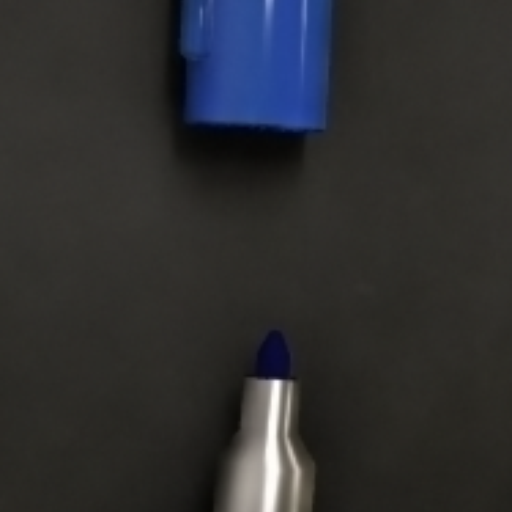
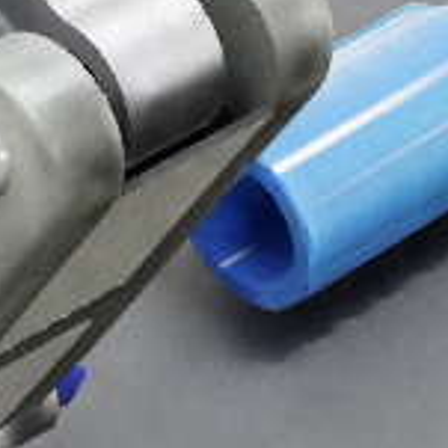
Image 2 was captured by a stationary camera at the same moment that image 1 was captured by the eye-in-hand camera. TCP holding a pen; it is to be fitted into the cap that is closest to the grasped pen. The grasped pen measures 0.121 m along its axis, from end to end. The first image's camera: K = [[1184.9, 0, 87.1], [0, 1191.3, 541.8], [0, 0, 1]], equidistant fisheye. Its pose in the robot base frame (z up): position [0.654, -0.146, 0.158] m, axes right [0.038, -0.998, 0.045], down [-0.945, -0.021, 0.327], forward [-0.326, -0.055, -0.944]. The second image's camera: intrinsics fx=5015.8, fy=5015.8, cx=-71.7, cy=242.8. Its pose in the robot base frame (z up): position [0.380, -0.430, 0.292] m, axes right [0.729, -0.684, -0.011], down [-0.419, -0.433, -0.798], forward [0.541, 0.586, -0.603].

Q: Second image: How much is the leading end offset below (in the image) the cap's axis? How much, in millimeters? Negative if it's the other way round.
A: +3.7
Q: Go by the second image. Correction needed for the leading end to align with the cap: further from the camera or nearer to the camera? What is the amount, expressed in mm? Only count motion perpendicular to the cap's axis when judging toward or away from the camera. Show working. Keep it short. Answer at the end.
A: The second image: leading end at (82,370), cap at (242,226)
The first image: leading end at (275,329), cap at (254,127)
Let g be the gap along the axis, d the offset away from the second image's camera, and s the offset downward in the second image
s ≈ 3.7 mm
In the second image it looks 19.1 mm out along the axis: 0.81 g + 0.59 d = 19.1
In the first image it looks 4.3 mm across the axis (right is positive): -0.79 d + 0.61 s = 4.3
Solving: g = 25.5 mm, d = -2.6 mm
Answer: 2.6 mm further
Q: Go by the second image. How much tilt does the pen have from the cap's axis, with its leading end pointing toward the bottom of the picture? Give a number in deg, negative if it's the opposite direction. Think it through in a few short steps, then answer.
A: Leading end at (82,370)
10 mm back along its center line: (1,408)
If it were straight, that would be at (2,418)
The difference has a component of 8.8 px toward the top of the picture
At about 11.19 px/mm, that's 8.8 / 11.19 = 0.8 mm
Its tail end leans asin(0.8 / 10) = 5° that way, so its leading end points toward the bottom of the picture
Answer: +5
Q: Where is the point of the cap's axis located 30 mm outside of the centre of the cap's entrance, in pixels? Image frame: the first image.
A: (240,362)
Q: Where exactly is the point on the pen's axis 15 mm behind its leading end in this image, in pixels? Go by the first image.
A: (267,444)
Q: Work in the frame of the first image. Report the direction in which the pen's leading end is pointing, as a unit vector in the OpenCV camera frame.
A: [0.05, -0.97, -0.23]
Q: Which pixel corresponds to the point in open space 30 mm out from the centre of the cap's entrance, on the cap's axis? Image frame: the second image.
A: (12,364)
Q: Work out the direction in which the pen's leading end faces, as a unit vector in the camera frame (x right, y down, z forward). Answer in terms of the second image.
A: [0.74, -0.33, 0.59]
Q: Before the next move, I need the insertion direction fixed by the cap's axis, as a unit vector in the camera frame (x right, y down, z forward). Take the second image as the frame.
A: [0.73, -0.42, 0.54]
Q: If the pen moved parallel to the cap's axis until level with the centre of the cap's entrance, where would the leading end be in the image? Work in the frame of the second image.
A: (276,252)
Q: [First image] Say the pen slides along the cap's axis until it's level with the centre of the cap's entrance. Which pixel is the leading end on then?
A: (288,130)
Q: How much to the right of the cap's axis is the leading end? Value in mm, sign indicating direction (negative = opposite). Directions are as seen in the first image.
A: +4.2
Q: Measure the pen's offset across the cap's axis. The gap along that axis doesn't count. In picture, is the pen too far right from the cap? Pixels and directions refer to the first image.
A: Yes
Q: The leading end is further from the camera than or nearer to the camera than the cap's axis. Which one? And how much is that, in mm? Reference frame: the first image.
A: 1.5 mm further
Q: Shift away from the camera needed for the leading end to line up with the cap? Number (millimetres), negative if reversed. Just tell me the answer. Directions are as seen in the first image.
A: -1.5
